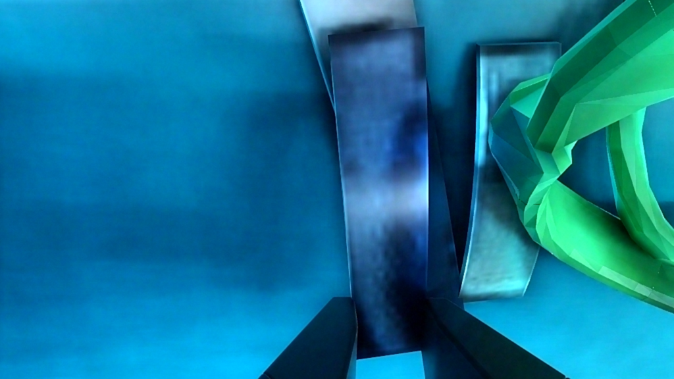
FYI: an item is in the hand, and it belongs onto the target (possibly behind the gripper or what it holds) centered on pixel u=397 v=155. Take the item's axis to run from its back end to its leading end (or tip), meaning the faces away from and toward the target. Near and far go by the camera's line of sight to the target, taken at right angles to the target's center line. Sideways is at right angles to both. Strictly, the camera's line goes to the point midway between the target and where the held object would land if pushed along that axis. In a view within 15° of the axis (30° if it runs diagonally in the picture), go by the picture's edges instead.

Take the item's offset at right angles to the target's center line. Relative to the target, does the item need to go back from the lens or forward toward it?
Forward toward the lens, 1 mm.
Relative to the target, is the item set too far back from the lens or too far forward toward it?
Too far back from the lens, 1 mm.
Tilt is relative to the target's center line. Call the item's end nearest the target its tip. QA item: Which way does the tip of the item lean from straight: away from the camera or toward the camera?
The tip leans 13.4° away from the camera.
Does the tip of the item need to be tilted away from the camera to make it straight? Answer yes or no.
no
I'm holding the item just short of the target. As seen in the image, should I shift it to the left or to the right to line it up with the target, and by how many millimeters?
To the right, 7 mm
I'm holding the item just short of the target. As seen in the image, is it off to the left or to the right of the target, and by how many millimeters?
To the left, 7 mm
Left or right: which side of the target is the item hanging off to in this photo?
left
